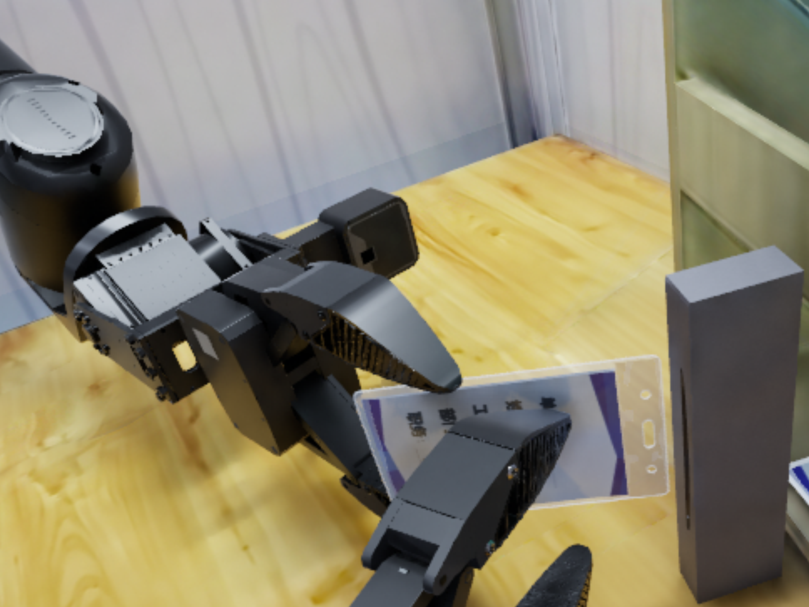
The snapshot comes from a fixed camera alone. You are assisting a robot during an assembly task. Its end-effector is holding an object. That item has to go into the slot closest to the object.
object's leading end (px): (666, 430)
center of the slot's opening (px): (686, 458)
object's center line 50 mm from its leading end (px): (541, 445)
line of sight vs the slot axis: 74°
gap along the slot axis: 8.8 mm
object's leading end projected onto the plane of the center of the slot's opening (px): (686, 424)
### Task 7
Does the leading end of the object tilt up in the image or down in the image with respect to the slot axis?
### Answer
down
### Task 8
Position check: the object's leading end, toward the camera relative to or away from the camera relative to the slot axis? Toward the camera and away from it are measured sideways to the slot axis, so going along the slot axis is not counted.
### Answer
toward
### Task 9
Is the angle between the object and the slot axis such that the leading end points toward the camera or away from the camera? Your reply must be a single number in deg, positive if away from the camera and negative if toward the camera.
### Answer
-11
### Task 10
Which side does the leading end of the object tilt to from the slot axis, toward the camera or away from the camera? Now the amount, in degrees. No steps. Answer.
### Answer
toward, 11°
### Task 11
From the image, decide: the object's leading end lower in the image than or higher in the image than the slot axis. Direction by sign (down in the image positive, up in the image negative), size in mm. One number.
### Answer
-13.1
